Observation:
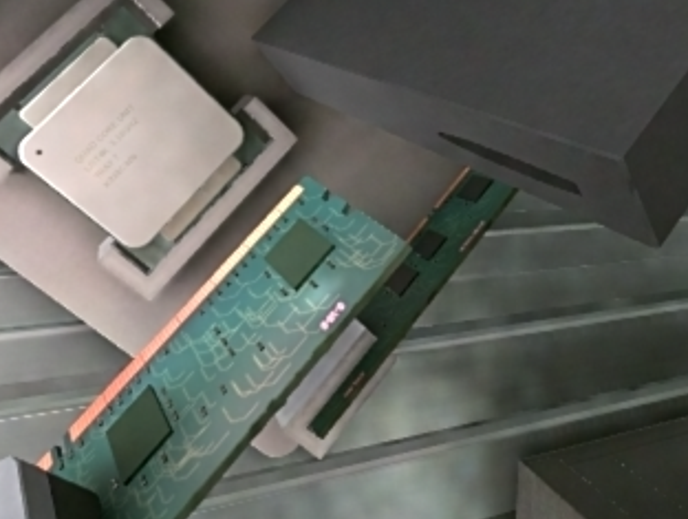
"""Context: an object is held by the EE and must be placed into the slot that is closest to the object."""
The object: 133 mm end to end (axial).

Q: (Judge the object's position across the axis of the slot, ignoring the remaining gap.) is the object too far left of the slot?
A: yes
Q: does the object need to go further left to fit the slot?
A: no
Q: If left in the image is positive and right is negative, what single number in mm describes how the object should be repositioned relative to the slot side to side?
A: -14.1 mm
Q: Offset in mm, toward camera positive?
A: 2.5 mm
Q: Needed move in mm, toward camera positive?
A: -2.5 mm
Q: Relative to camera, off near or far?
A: Near
